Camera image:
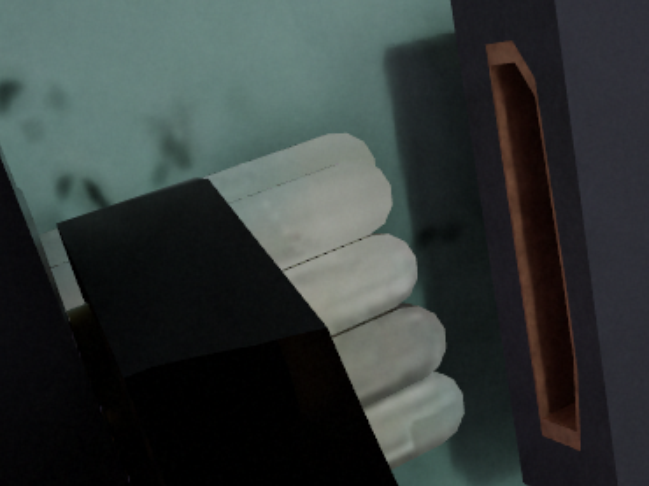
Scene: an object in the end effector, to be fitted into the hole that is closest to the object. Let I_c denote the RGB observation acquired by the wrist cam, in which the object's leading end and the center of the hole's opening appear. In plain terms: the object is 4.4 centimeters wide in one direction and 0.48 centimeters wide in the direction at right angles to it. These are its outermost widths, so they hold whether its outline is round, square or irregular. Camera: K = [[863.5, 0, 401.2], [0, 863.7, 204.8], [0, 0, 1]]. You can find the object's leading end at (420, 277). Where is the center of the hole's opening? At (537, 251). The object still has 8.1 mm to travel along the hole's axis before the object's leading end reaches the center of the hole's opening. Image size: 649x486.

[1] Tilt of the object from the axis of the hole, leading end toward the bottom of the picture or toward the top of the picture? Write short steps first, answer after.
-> Leading end at (420, 277)
10 mm back along its center line: (354, 305)
If it were straight, that would be at (357, 298)
The difference has a component of 5.9 px toward the bottom of the picture
At about 7.73 px/mm, that's 5.9 / 7.73 = 0.8 mm
Its tail end leans asin(0.8 / 10) = 5° that way, so its leading end points toward the top of the picture
Answer: Up
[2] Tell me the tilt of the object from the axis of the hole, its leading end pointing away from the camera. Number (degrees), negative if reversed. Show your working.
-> If it were straight, the object would be seen about 59° from end-on
It's seen about 70° from end-on
Its tail end leans 70 - 59 = 11° further from the camera, so its leading end points nearer to the camera
Answer: -11
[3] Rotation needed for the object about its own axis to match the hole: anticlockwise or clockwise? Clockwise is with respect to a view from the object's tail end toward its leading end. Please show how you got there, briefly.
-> Across its leading end, its midline runs from (372, 138) to (466, 410)
Matched to the hole, that would run from (379, 137) to (458, 406)
So it's rolled about 7° anticlockwise
Answer: Clockwise
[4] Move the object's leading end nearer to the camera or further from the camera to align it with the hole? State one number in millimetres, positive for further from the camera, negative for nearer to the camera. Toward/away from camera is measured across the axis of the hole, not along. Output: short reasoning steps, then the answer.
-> Leading end at (420, 277), hole at (537, 251)
Gap along the axis ≈ 8.1 mm
Pushed straight in, it lands at (467, 261)
Its miss has a component of 69.9 px further from the camera
Scale that way ≈ 4.53 px/mm
Offset = 69.9 / 4.53 = 15.4 mm
Answer: -15.4
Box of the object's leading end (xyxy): [366, 139, 470, 412]
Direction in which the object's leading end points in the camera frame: [0.87, -0.34, 0.36]
